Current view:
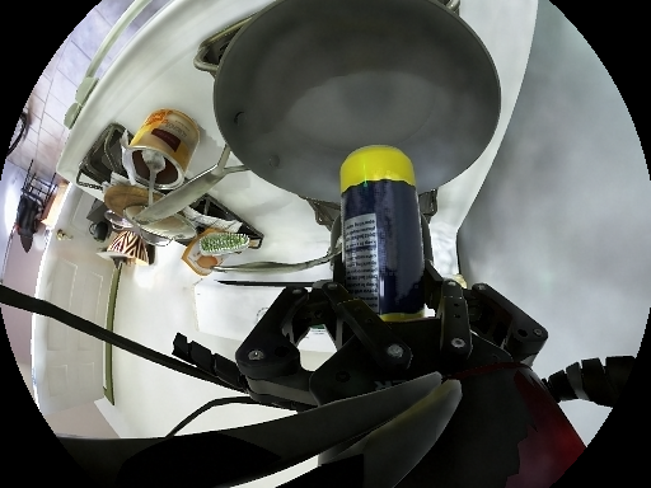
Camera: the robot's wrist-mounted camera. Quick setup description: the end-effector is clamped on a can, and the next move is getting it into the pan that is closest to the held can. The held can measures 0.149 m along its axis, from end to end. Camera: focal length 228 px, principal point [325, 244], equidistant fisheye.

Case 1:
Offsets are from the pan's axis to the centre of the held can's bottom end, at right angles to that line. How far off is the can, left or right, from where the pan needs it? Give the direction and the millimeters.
8.8 mm right

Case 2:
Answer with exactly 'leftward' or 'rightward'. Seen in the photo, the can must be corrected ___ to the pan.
leftward

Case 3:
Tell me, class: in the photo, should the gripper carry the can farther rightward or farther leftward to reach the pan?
It should carry it farther leftward.

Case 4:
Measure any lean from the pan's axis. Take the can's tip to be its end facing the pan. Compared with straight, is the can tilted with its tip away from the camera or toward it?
It's tilted with its tip toward the camera.

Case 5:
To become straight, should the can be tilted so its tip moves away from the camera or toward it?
It should be tilted so its tip moves away from the camera.

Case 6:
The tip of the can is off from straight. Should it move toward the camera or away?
away

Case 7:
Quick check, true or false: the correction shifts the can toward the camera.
True
